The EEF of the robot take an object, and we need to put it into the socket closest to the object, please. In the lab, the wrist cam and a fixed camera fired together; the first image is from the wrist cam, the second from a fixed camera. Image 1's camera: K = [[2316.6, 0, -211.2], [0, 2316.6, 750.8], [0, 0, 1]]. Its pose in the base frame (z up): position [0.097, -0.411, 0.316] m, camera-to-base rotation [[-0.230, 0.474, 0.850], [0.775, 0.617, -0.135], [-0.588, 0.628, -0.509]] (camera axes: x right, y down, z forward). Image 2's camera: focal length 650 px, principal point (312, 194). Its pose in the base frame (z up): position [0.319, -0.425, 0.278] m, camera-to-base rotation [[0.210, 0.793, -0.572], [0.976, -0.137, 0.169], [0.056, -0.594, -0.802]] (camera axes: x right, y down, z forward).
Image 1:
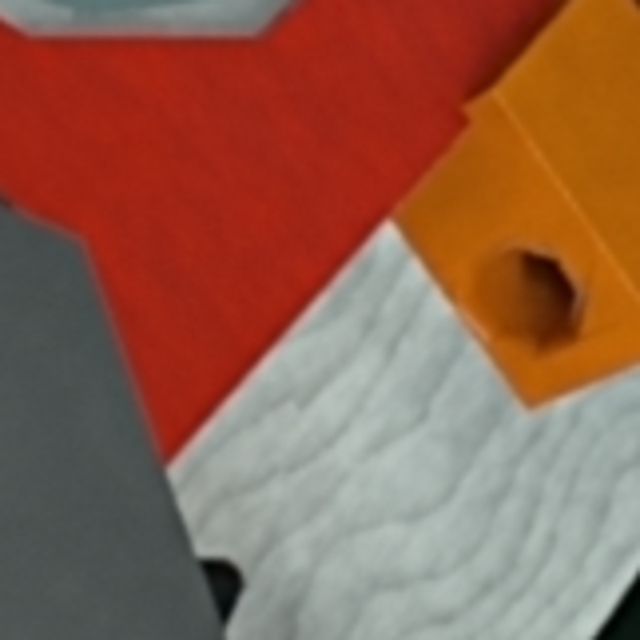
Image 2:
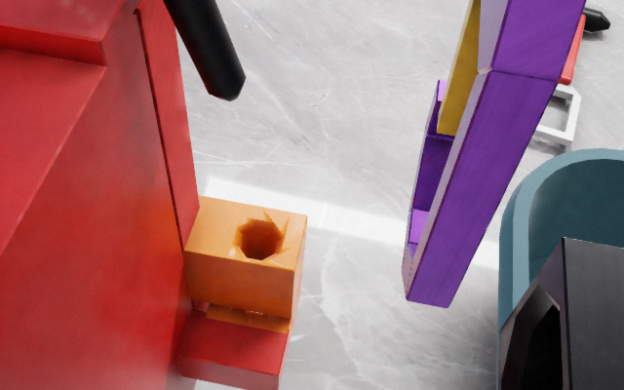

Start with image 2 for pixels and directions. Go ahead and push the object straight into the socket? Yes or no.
No. Tilt the object's tail end 14 degrees right and 5 degrees away from the camera, pivoting on its leading end. Move the object 4.3 mm right and 1.0 mm toward the camera. Then push it straight in.
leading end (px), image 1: (231, 575)
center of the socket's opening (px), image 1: (521, 301)
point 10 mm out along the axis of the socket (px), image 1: (471, 362)
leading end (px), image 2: (231, 94)
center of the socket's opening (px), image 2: (258, 240)
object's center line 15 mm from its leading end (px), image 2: (204, 34)
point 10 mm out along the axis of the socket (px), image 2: (258, 216)
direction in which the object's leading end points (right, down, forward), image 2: [0.18, 0.50, 0.85]
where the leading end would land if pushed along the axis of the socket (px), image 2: (240, 237)
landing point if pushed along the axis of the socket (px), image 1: (491, 262)
